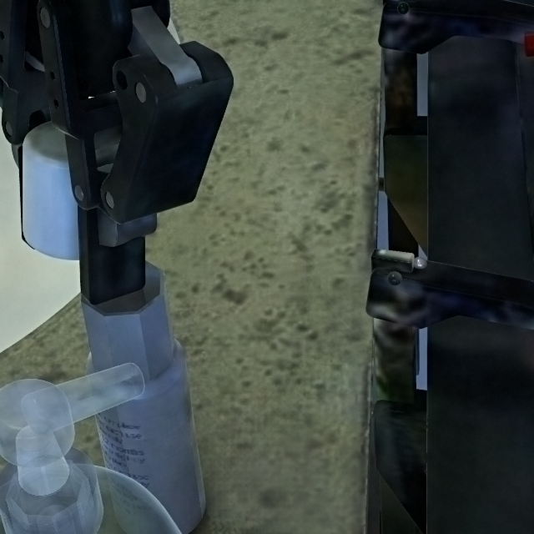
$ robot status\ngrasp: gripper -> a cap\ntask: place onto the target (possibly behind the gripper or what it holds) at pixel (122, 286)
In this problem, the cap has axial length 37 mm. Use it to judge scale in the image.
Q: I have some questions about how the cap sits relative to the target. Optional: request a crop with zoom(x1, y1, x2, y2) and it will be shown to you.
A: zoom(0, 140, 300, 440)
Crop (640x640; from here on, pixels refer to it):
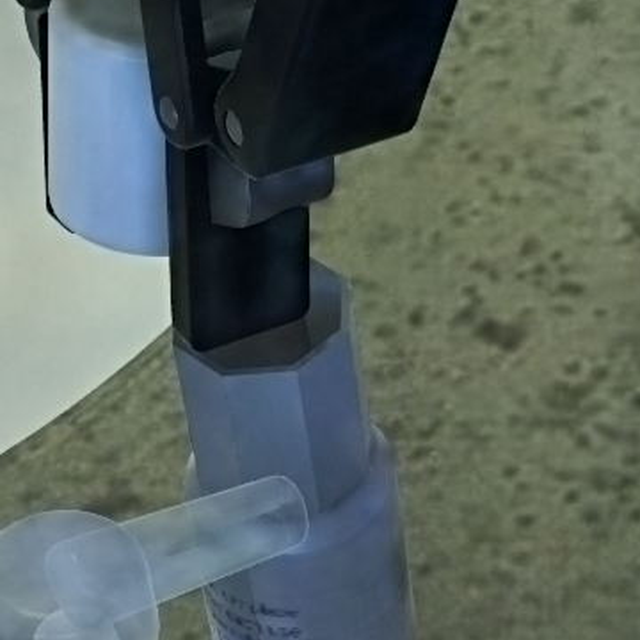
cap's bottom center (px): (159, 204)
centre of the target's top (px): (261, 312)
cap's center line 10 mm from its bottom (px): (159, 148)
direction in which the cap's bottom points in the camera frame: [-0.06, 0.85, 0.52]
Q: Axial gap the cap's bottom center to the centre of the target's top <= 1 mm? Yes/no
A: no
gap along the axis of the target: 15.7 mm
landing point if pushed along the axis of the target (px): (173, 277)
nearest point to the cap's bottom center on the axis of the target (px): (249, 238)
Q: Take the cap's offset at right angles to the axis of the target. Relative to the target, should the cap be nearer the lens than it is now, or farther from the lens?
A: Nearer
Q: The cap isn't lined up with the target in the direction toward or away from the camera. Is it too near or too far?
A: Too far
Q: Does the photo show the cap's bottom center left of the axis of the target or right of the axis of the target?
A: left
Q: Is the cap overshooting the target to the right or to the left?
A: left
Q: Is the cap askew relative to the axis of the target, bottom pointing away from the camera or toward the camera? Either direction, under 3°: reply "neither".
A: toward
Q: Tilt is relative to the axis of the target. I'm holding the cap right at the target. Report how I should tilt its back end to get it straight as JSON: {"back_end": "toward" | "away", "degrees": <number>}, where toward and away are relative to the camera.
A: {"back_end": "toward", "degrees": 10}
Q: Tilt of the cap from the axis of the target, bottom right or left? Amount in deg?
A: left, 9°
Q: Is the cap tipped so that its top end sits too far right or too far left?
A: right
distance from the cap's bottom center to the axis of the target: 17.4 mm
